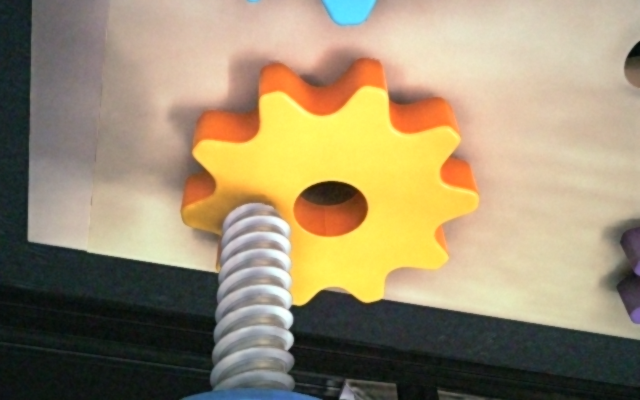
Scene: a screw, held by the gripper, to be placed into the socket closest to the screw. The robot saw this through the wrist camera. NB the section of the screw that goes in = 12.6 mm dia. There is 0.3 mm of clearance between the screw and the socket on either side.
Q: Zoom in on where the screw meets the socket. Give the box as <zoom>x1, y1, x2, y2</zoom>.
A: <zoom>60, 40, 420, 400</zoom>
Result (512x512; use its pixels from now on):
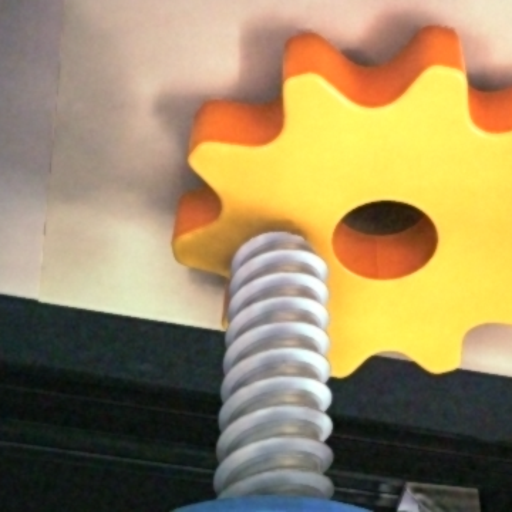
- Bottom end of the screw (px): (275, 262)
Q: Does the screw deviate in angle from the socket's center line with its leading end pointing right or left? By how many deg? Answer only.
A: Left, 1°
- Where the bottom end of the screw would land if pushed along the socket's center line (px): (275, 253)
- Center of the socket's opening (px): (384, 242)
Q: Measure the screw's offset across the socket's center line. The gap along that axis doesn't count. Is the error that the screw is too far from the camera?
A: Yes
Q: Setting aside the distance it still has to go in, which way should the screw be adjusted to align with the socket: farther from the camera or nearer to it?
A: Nearer
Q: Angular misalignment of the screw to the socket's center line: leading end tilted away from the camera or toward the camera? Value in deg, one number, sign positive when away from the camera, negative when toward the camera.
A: 0
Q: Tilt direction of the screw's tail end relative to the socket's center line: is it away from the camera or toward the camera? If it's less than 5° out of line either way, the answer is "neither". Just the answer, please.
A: neither
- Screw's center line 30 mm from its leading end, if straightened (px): (264, 456)
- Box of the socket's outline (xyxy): [332, 201, 437, 280]
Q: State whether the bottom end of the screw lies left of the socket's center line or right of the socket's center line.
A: Left
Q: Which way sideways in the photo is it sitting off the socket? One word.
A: left
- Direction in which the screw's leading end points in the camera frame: [-0.05, -0.65, 0.76]
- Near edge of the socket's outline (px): (386, 201)
